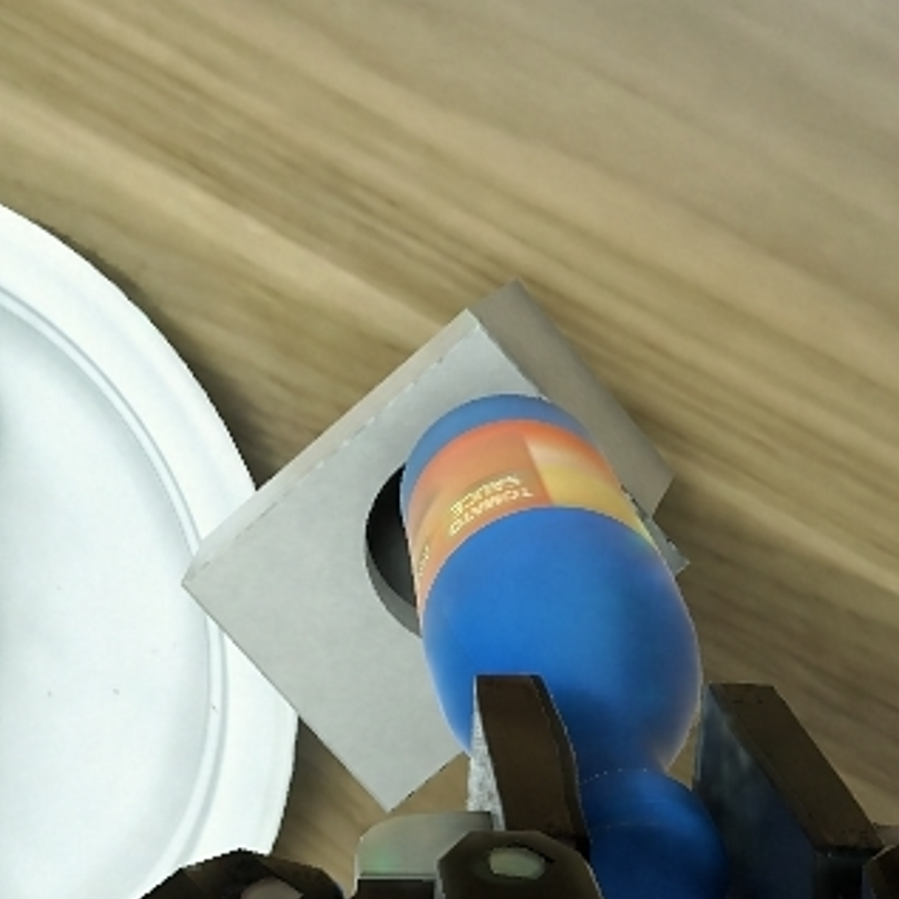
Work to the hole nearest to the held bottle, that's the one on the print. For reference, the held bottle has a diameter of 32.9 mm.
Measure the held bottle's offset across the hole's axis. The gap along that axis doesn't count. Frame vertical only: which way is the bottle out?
Toward the top
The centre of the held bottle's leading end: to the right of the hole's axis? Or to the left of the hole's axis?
Right
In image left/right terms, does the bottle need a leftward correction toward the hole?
Yes
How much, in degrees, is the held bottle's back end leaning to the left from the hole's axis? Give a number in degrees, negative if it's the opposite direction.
-2
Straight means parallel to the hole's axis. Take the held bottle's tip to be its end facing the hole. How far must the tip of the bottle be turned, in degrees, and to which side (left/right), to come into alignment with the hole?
2 degrees, right
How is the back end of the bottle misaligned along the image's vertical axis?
Tilted down
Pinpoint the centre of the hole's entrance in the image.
(470, 546)
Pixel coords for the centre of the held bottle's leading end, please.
(505, 493)
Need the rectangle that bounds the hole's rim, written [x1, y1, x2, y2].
[364, 440, 578, 650]
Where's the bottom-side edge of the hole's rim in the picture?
(469, 651)
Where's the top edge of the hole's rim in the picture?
(472, 440)
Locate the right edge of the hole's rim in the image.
(579, 547)
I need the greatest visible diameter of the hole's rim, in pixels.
214 px
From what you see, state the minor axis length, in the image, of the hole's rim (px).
208 px
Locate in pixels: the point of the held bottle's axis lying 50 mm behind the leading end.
(551, 625)
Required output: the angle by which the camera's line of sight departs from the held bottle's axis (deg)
21°
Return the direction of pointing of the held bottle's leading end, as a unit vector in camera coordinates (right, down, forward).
[-0.01, -0.31, 0.95]
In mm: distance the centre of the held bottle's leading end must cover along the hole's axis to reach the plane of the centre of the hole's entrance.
Can't tell exactly from nearly end-on: probably 0 to 25 mm. A side view would help.
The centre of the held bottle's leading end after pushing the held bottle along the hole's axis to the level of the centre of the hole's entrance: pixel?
(502, 487)
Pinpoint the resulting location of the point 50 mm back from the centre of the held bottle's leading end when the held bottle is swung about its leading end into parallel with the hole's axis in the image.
(537, 561)
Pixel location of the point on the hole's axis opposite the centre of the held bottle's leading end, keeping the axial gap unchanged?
(472, 553)
